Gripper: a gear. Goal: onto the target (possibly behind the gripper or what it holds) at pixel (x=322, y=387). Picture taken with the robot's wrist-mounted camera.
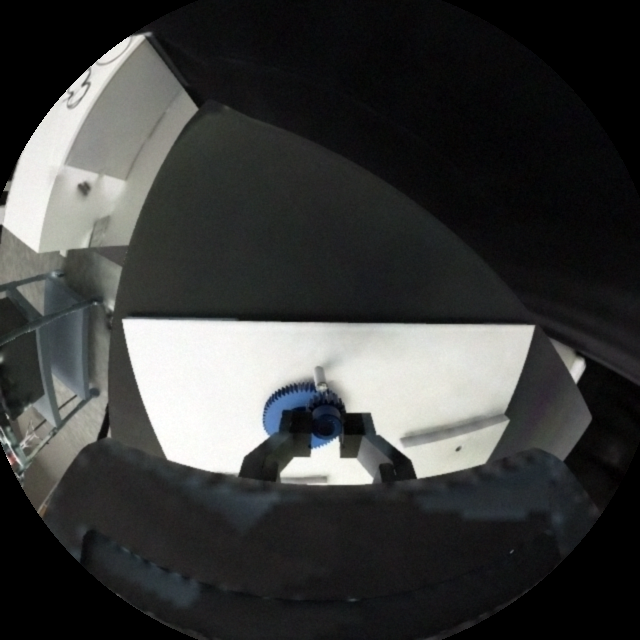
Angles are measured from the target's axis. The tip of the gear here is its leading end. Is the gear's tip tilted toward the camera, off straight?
No.

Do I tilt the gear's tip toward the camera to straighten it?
Yes.

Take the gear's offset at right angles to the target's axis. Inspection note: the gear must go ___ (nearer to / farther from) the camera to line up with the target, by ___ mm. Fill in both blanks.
Nearer to, 2.0 mm

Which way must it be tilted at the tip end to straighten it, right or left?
left

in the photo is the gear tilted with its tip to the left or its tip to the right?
right

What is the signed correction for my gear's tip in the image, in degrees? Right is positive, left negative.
-3°
